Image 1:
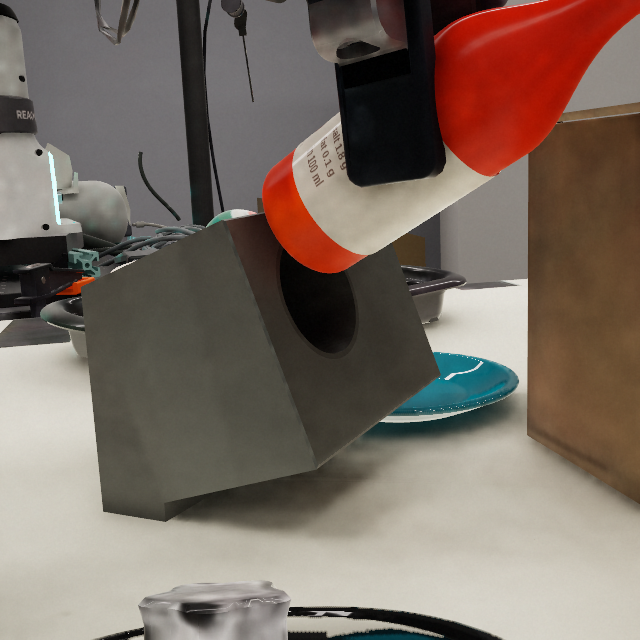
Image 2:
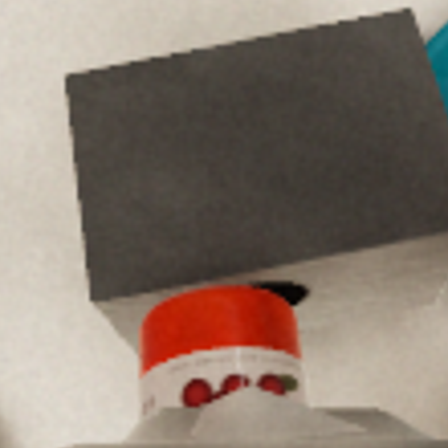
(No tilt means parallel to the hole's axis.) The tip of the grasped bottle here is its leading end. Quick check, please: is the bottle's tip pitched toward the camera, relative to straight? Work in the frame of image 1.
No

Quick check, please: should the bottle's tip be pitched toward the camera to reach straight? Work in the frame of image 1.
Yes

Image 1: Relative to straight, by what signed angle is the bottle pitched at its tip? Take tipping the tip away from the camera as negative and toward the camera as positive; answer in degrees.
-3.6°

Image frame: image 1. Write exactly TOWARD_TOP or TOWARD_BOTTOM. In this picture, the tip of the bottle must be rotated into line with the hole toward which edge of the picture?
TOWARD_TOP

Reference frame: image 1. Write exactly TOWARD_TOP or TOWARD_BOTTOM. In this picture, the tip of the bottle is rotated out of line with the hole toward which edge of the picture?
TOWARD_BOTTOM

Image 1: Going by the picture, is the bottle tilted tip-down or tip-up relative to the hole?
tip-down

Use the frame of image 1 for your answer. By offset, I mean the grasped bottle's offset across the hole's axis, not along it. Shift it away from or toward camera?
Away

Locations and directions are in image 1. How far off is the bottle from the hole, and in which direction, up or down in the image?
19 mm up

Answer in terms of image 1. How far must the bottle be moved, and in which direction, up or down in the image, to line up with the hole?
19 mm down

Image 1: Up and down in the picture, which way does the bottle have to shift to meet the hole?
Down
